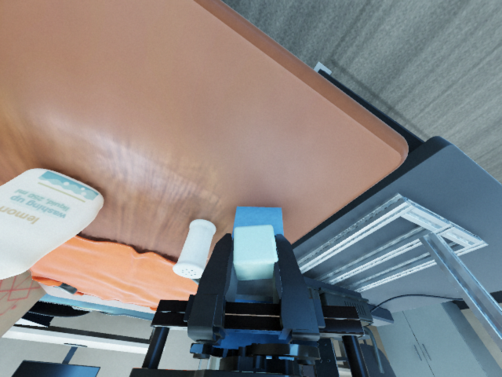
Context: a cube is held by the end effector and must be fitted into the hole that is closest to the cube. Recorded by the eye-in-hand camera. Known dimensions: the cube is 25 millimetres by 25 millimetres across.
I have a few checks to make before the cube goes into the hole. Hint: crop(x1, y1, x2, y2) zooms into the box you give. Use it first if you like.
crop(190, 220, 290, 320)
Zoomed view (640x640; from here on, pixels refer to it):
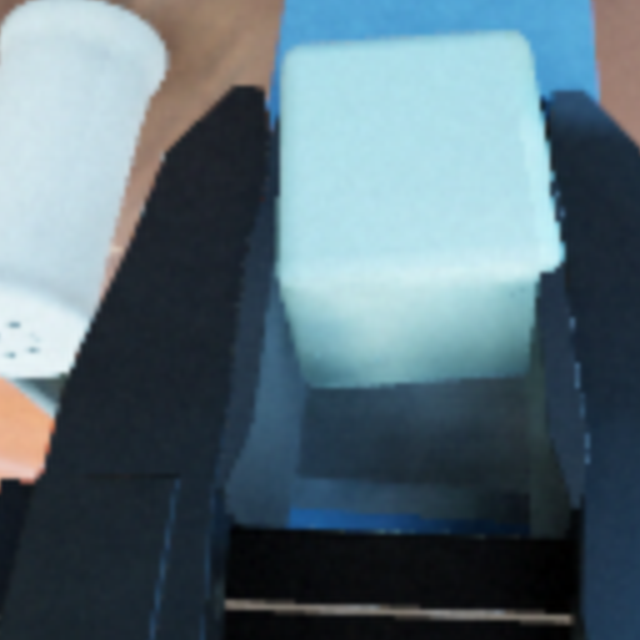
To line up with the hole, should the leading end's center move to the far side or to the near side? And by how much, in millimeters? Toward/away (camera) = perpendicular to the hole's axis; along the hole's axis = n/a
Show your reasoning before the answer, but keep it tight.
Leading end at [419, 263], hole at [426, 336]
Gap along the axis ≈ 7.7 mm
Pushed straight in, it lands at [420, 295]
Its miss has a component of 41.6 px to the far side
Scale that way ≈ 9.22 px/mm
Offset = 41.6 / 9.22 = 4.5 mm
Answer: Near side, 4.5 mm
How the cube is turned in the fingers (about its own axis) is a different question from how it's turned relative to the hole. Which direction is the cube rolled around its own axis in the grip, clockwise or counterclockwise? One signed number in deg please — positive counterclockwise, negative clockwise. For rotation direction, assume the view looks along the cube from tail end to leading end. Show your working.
Across its leading end, its midline runs from [304, 271] to [533, 255]
Square in the fingers, that would run from [305, 260] to [534, 265]
So it's rolled about 5° counterclockwise
Answer: 5
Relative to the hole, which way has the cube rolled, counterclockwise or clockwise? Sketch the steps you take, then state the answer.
Across its leading end, its midline runs from [304, 271] to [533, 255]
Matched to the hole, that would run from [305, 258] to [534, 268]
So it's rolled about 7° counterclockwise
Answer: Counterclockwise
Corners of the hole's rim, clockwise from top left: [311, 206], [553, 218], [565, 494], [277, 475]
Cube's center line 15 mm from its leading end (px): [415, 194]
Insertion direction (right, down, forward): [0.03, 0.74, 0.67]
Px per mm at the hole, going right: 9.2
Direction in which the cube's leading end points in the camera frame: [0.04, 0.73, 0.68]
